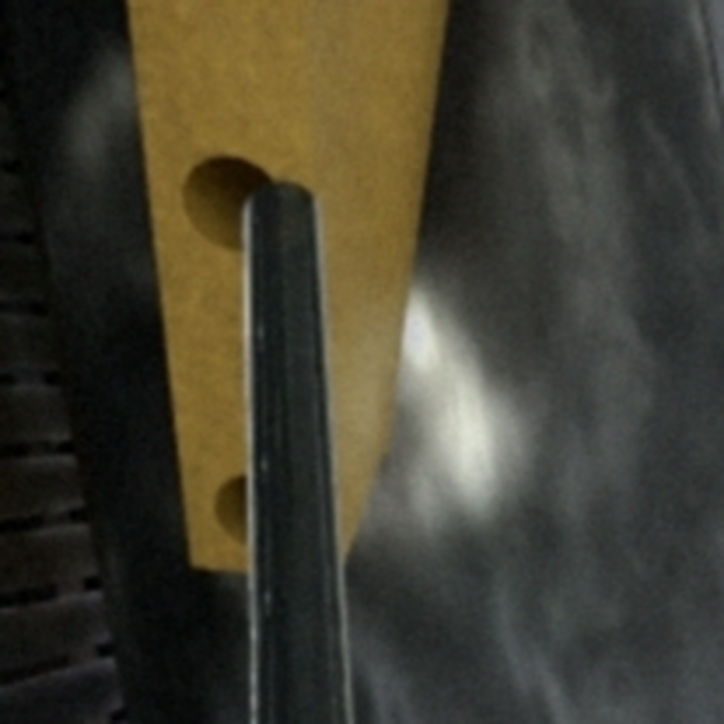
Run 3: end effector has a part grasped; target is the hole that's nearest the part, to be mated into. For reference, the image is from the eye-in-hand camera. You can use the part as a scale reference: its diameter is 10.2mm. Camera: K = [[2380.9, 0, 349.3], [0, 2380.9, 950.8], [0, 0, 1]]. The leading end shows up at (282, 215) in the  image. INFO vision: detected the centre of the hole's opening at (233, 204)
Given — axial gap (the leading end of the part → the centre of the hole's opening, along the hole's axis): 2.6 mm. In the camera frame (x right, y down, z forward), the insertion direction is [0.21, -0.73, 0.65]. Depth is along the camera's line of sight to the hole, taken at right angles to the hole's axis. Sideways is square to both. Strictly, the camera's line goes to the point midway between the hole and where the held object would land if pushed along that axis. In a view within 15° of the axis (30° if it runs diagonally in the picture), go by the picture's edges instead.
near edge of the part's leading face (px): (296, 182)
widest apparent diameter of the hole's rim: 107 px
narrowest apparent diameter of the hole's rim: 89 px
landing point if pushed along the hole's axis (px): (287, 205)
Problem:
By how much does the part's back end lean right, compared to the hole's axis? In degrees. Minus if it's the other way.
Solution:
12.8
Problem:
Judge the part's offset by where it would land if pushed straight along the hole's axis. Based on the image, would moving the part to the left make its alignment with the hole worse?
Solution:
No
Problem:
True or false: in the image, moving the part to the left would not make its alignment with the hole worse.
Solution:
True
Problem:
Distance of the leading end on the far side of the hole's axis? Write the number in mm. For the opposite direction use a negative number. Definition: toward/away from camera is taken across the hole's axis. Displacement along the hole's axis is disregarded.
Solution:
-4
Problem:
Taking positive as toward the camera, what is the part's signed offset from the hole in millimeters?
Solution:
+4 mm
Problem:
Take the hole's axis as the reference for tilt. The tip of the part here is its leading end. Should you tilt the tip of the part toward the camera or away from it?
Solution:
toward
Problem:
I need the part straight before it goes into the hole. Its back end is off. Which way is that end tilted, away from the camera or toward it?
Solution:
Toward the camera.
